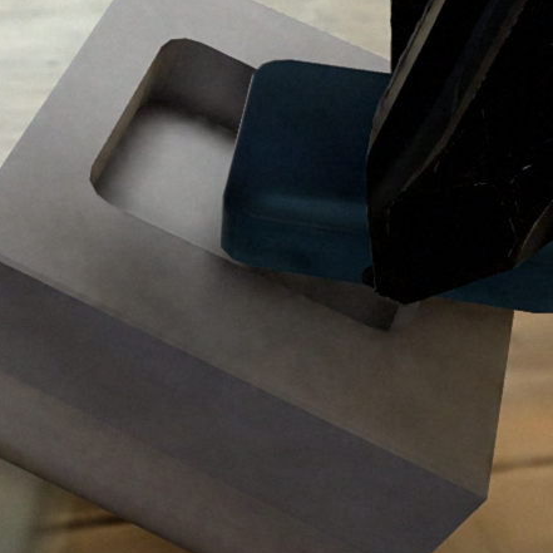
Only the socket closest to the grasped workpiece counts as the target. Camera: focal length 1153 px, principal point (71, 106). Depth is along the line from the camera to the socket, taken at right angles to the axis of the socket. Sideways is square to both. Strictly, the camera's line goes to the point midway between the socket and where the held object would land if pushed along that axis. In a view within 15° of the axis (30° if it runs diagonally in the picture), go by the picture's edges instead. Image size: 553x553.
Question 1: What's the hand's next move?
Swing the grasped workpiece's back end 16.2 degrees right, pivoting on its leading end. Roll it 6.8 degrees clockwise, as seen from its back end. Shift the grasped workpiece 2.01 cm left and 0.22 cm away from the camera. Then slide it straight in.
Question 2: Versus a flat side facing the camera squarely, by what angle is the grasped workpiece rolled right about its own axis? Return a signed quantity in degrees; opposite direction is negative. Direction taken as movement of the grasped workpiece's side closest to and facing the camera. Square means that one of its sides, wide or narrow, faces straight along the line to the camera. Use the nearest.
4.9
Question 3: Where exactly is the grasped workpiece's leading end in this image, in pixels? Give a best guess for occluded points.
(406, 198)
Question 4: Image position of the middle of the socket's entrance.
(286, 175)
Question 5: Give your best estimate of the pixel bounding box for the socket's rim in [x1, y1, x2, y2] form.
[89, 40, 461, 325]
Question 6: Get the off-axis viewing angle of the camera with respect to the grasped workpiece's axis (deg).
50.0 degrees
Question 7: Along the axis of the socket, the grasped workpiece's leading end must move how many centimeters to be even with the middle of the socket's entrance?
1.15 cm
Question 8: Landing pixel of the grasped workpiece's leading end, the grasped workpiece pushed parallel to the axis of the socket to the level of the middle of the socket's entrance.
(380, 239)
